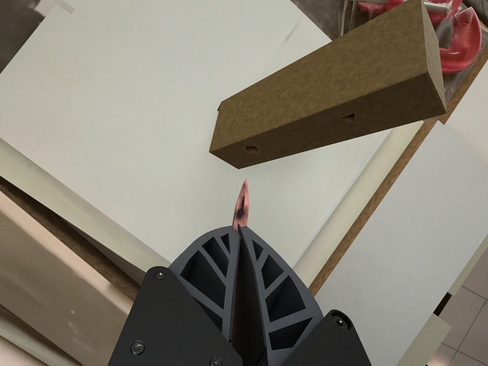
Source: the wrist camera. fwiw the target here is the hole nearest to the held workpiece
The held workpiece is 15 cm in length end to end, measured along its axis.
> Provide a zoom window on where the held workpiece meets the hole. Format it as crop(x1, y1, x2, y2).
crop(220, 120, 320, 220)
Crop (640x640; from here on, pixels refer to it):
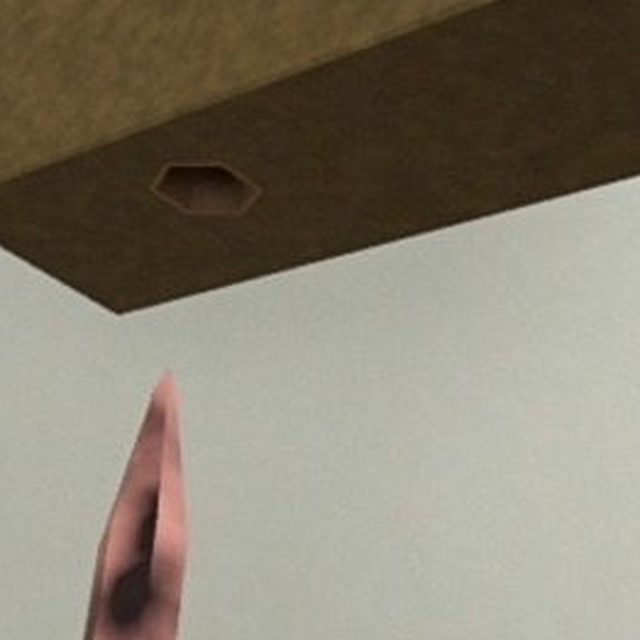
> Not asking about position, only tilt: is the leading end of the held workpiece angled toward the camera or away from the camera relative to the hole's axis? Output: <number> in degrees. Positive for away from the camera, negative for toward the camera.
22
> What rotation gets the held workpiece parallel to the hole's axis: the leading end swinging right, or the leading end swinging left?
right
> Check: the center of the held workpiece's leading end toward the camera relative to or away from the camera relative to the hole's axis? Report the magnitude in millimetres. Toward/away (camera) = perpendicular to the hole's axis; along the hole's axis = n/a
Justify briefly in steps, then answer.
Leading end at [168, 366], hole at [205, 189]
Gap along the axis ≈ 18.7 mm
Pushed straight in, it lands at [203, 177]
Its miss has a component of 11.5 px toward the camera
Scale that way ≈ 5.42 px/mm
Offset = 11.5 / 5.42 = 2.1 mm
Final answer: toward, 2.1 mm
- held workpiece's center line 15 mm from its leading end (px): [149, 498]
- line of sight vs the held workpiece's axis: 45°
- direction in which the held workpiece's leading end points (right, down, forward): [0.11, -0.72, 0.69]
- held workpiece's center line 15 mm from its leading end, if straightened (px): [137, 531]
